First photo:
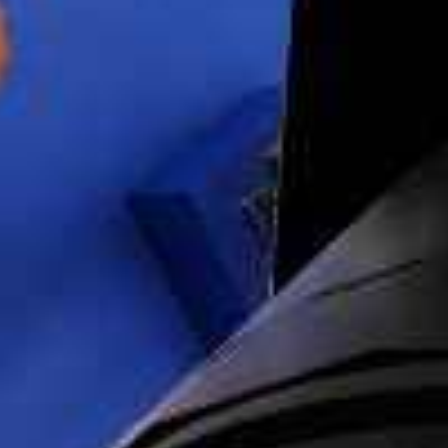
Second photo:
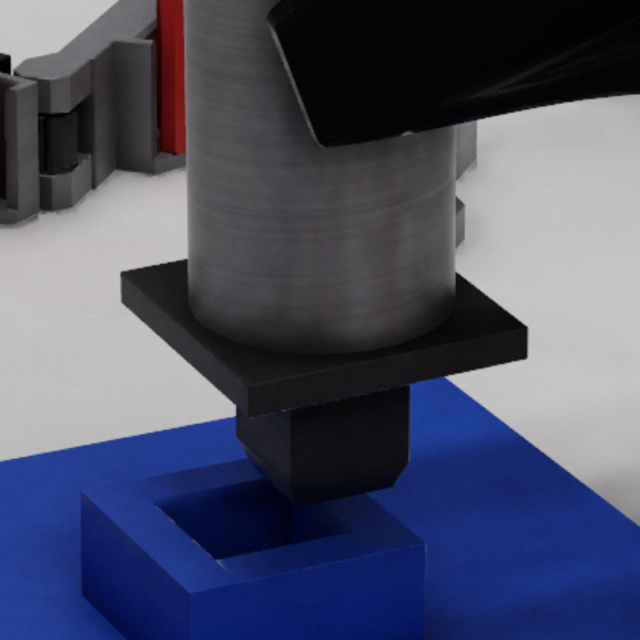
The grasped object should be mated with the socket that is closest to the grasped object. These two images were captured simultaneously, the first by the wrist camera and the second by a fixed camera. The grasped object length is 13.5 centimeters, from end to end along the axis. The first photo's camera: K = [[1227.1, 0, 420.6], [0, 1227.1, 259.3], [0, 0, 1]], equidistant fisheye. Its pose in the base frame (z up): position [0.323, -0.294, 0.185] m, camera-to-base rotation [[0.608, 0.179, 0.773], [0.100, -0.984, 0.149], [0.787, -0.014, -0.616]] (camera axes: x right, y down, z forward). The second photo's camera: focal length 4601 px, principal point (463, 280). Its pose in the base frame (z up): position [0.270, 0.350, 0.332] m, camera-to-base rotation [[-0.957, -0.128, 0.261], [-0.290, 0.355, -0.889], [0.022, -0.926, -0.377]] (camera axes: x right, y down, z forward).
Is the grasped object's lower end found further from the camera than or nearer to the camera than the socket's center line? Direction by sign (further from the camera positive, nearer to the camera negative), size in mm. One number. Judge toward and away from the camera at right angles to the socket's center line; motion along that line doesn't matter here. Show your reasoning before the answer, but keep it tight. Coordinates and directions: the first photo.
The first photo: leading end at (291, 218), socket at (303, 225)
The second photo: leading end at (322, 477), socket at (251, 515)
Let g be the gap along the axis, d the offset away from the first photo's camera, and s the offset downward in the first photo
s ≈ -1.4 mm
In the first photo it looks -2.0 mm out along the axis: 0.73 g + 0.69 d = -2.0
In the second photo it looks 10.8 mm across the axis (right is positive): -1.0 d + 0.1 s = 10.8
Solving: g = 7.6 mm, d = -10.9 mm
So: -10.9
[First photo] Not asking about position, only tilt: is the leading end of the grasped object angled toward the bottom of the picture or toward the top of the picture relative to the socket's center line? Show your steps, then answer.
Leading end at (291, 218)
10 mm back along its center line: (334, 214)
If it were straight, that would be at (334, 216)
The difference has a component of 1.8 px toward the top of the picture
At about 6.02 px/mm, that's 1.8 / 6.02 = 0.3 mm
Its rear end leans asin(0.3 / 10) = 2° that way, so its leading end points toward the bottom of the picture
So: Down
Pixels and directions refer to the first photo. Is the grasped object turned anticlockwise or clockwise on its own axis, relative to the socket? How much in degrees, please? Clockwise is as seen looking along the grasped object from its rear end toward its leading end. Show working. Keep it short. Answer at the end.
Across its leading end, its midline runs from (270, 175) to (311, 259)
Matched to the socket, that would run from (270, 175) to (312, 259)
So it's rolled about 1° clockwise
So: 1 deg clockwise
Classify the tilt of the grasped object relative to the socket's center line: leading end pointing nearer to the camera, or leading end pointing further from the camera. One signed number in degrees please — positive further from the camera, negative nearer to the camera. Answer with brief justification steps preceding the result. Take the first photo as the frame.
Leading end at (291, 218)
10 mm back along its center line: (334, 214)
If it were straight, that would be at (334, 216)
The difference has a component of 0.5 px further from the camera
At about 4.03 px/mm, that's 0.5 / 4.03 = 0.1 mm
Its rear end leans asin(0.1 / 10) = 1° that way, so its leading end points nearer to the camera
So: -1
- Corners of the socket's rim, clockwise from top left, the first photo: (241, 207), (313, 140), (360, 241), (293, 312)
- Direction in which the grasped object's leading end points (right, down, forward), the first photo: [-0.79, 0.04, 0.61]
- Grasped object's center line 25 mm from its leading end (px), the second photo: (322, 328)
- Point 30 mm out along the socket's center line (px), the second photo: (252, 336)
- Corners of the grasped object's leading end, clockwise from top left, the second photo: (247, 466), (348, 444), (398, 488), (296, 511)
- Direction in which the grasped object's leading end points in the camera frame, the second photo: [-0.01, 0.92, 0.40]
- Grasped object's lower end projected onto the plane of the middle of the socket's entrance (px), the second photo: (322, 522)
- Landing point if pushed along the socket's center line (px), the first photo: (260, 219)
